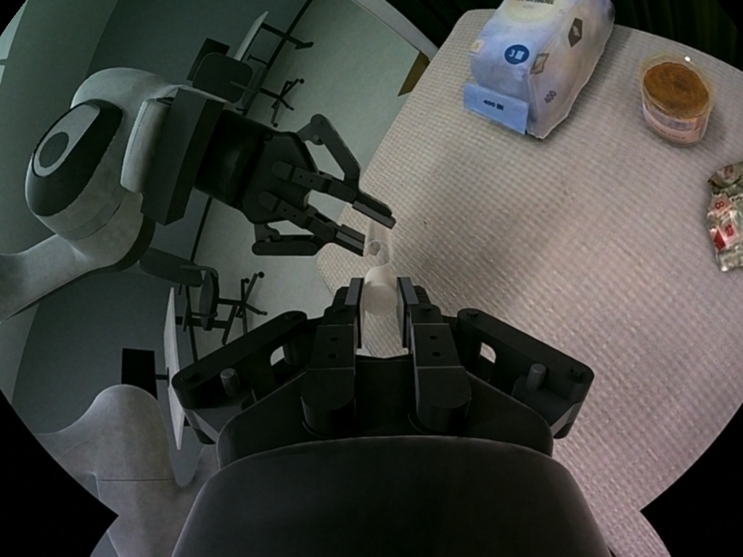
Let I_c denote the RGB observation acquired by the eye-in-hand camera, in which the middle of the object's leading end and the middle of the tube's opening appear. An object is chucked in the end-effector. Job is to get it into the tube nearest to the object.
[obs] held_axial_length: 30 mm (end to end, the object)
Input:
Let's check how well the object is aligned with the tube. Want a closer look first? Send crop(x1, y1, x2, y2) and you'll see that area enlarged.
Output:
crop(330, 220, 440, 330)
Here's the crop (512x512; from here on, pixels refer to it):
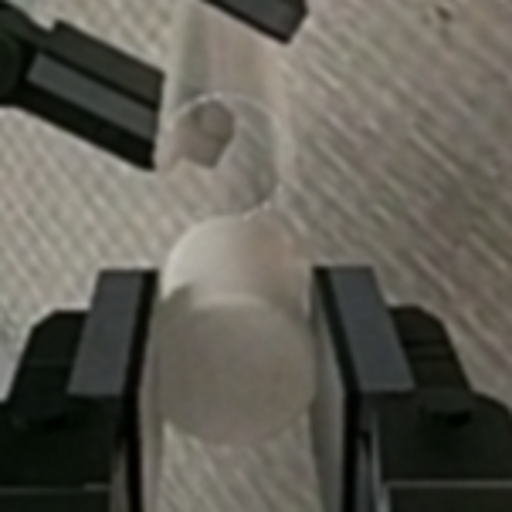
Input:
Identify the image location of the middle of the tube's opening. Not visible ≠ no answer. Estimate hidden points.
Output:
(224, 159)
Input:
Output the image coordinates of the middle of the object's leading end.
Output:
(230, 270)
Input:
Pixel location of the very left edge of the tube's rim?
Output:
(163, 160)
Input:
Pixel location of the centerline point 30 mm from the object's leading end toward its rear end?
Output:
(233, 376)
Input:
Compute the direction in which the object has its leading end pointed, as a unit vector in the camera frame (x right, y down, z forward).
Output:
[0.01, -0.39, 0.92]
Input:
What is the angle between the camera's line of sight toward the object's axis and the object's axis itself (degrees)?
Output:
23.1°
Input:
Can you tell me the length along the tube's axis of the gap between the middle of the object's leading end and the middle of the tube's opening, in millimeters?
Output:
24 mm
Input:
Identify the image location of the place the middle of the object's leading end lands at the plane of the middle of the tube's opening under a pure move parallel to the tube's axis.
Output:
(229, 206)
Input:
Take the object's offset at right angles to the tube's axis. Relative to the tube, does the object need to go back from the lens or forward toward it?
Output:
Forward toward the lens, 7 mm.
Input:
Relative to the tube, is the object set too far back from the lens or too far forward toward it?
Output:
Too far back from the lens, 7 mm.
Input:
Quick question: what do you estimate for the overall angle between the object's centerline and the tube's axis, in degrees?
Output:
0.5°
